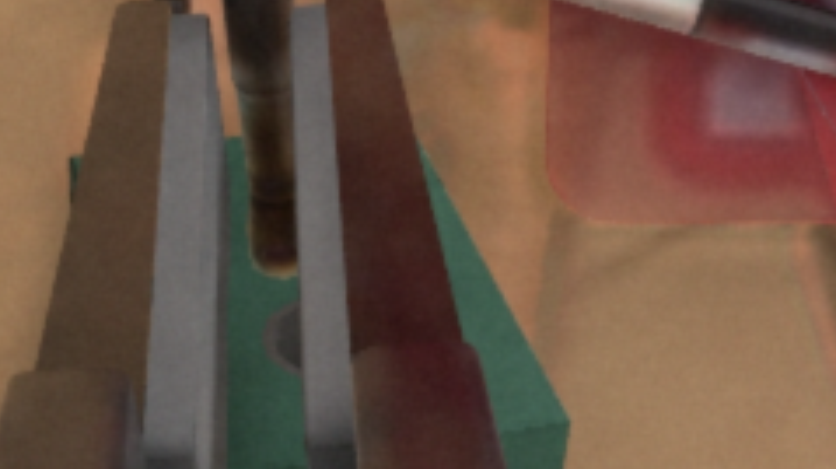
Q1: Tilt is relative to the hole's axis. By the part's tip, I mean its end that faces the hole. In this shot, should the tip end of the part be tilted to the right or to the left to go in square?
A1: It should be tilted to the left.

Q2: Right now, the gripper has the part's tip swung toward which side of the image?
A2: Right

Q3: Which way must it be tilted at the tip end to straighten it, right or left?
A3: left

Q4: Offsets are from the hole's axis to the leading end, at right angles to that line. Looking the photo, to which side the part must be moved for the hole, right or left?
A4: Right

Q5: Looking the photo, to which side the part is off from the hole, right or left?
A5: Left

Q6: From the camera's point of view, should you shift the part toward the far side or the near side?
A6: The far side

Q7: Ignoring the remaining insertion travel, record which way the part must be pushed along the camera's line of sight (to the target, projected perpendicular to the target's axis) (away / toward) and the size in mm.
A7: Away, 3.2 mm

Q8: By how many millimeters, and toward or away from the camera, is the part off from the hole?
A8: 3.2 mm toward the camera.
